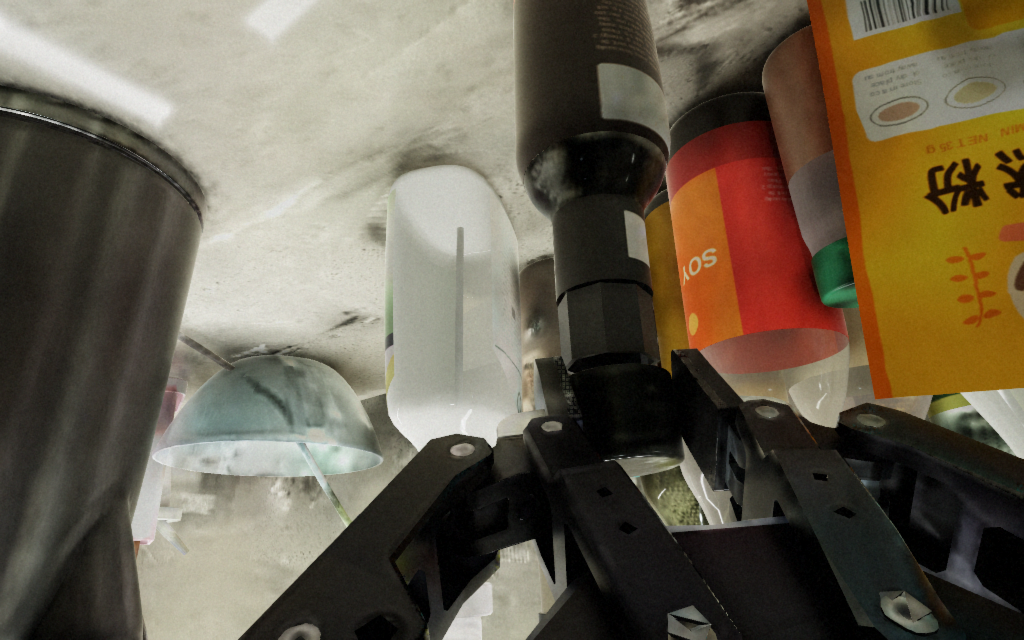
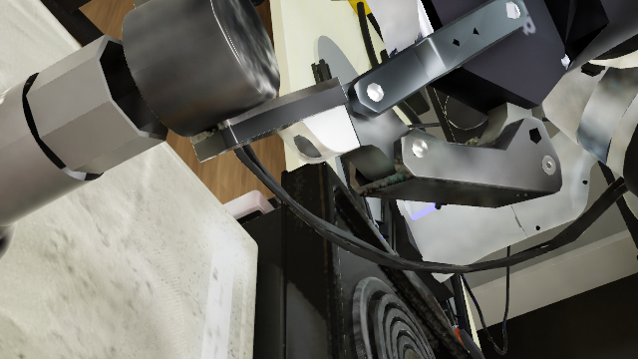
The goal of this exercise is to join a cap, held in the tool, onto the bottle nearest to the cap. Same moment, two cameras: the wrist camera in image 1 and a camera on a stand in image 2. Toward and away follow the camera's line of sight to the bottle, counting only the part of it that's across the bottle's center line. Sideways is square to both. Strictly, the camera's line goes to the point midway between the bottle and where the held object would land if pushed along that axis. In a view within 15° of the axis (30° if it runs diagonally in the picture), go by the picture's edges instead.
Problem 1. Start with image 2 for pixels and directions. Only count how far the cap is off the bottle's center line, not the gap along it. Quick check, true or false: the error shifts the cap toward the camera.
False
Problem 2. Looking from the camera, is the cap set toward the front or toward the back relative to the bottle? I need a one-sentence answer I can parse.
It is set toward the back.
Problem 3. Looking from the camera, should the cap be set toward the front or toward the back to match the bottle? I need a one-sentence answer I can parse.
It should be set toward the front.
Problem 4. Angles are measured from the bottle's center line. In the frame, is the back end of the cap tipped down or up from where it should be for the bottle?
down
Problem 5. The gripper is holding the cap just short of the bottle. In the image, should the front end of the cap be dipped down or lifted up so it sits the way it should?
down
